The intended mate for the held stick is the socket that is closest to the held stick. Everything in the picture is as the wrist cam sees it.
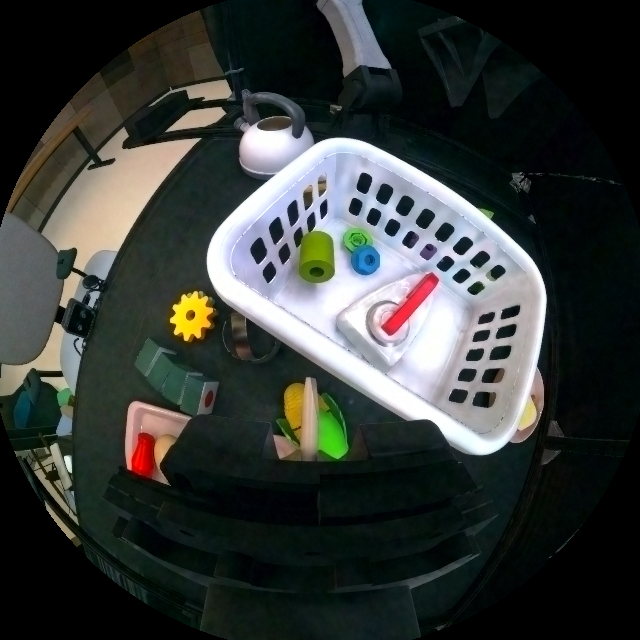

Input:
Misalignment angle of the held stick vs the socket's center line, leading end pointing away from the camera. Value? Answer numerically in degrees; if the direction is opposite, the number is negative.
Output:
-11
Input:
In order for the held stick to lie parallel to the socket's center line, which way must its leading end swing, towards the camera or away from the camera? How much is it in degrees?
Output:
away, 11°
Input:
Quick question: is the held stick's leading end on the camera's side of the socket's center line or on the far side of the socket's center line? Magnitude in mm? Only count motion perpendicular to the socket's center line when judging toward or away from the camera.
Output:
camera's side, 2 mm
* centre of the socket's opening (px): (316, 272)
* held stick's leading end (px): (311, 377)
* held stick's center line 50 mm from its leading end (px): (309, 448)
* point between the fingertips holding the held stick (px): (308, 454)
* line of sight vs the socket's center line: 49°
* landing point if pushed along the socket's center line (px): (313, 270)
